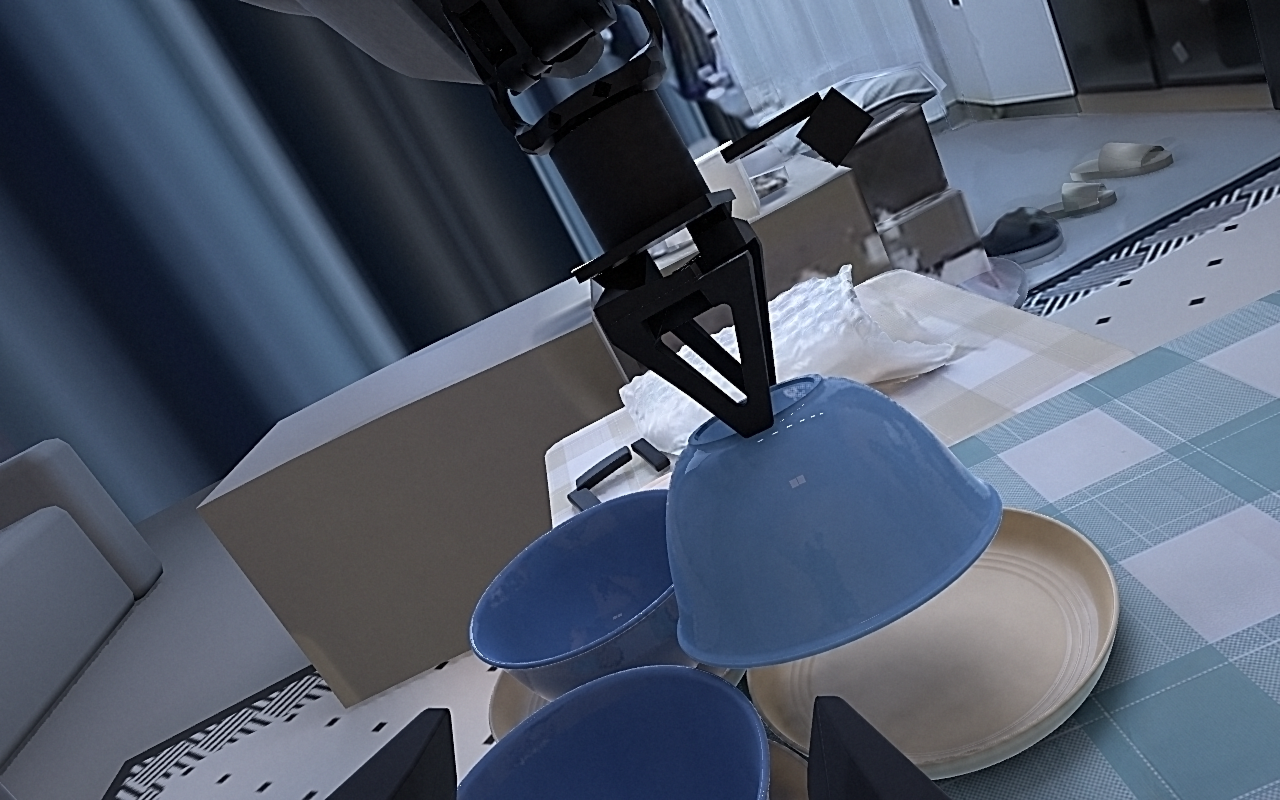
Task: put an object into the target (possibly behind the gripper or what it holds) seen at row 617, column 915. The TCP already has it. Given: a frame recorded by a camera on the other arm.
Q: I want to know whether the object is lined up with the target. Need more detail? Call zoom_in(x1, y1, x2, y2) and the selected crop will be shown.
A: zoom_in(500, 20, 1280, 800)
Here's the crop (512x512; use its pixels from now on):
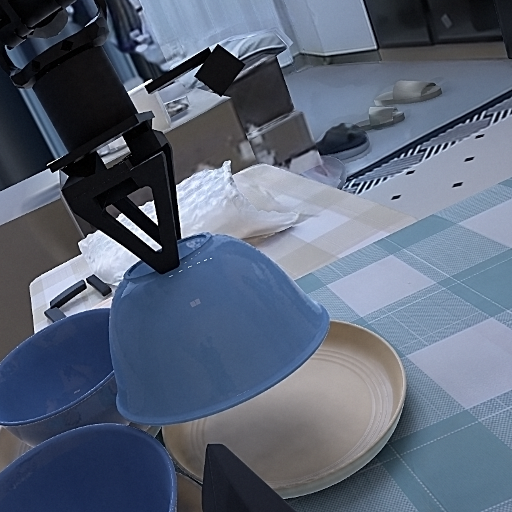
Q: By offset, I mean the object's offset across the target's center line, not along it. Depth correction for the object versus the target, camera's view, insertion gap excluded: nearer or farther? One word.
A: farther
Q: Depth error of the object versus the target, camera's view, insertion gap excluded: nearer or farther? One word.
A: nearer
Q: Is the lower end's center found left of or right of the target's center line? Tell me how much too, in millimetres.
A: 27.1 mm left
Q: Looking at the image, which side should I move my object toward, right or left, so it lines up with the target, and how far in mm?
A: Right, 27.1 mm
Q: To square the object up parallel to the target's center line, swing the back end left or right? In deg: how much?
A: 2° right
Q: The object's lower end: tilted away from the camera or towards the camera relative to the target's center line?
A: Towards
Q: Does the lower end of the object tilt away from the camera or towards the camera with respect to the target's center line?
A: Towards
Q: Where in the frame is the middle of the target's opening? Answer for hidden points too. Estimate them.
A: [272, 392]
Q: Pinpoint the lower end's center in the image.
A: [218, 356]
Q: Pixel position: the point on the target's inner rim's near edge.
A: [316, 476]
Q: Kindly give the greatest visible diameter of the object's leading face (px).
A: 231
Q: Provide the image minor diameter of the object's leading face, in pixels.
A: 89
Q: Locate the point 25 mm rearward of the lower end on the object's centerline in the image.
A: [203, 328]
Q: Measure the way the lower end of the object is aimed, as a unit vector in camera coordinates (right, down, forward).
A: [0.46, 0.88, 0.12]
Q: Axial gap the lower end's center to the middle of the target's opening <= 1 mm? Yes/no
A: No
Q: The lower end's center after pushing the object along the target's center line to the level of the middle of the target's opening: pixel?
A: [249, 422]
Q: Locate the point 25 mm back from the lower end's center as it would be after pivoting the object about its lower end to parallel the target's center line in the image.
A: [205, 330]
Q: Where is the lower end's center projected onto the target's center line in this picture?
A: [243, 327]
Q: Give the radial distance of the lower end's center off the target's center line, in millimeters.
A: 36.3
